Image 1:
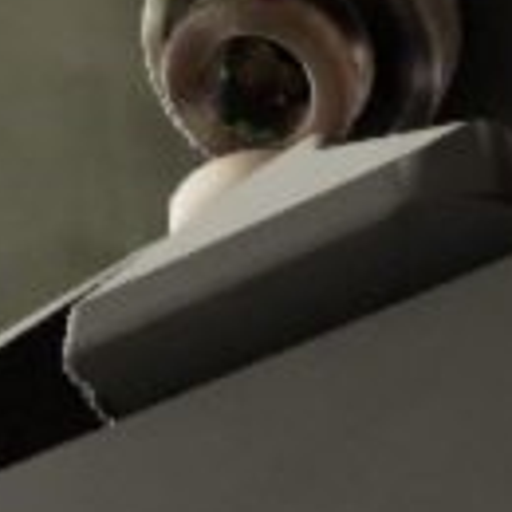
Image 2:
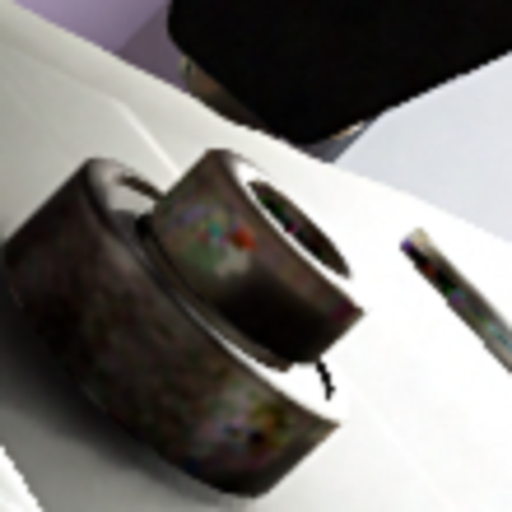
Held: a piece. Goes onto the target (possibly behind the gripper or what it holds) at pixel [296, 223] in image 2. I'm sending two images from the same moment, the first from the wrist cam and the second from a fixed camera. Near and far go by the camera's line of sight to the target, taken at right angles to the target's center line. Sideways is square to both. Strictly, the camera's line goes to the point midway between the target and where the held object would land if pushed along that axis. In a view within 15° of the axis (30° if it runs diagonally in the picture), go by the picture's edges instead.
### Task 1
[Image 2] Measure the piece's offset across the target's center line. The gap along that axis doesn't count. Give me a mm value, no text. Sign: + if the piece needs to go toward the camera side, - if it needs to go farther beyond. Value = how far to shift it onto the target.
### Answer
3
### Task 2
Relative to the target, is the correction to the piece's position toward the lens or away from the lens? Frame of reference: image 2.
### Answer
Toward the lens
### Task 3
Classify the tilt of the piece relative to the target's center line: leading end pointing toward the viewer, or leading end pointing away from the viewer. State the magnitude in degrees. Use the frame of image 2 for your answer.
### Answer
17.0° away
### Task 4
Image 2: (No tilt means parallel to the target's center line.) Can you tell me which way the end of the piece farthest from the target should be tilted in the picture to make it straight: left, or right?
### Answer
Right
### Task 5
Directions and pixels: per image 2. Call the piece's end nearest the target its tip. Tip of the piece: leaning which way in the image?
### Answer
Right
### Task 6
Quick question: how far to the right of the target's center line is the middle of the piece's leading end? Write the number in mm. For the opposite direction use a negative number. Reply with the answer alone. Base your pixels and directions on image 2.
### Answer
-9
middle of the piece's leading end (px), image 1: [253, 205]
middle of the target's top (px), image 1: [253, 91]
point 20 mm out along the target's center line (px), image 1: [174, 199]
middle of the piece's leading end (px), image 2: [268, 100]
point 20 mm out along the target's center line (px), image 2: [468, 52]
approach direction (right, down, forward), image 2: [-0.71, 0.69, 0.15]
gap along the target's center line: 5 mm
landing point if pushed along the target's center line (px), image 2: [225, 144]
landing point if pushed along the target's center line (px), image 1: [271, 178]
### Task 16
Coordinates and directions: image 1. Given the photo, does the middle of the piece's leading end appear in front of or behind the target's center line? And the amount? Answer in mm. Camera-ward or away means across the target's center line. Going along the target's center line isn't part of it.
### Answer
7 mm behind
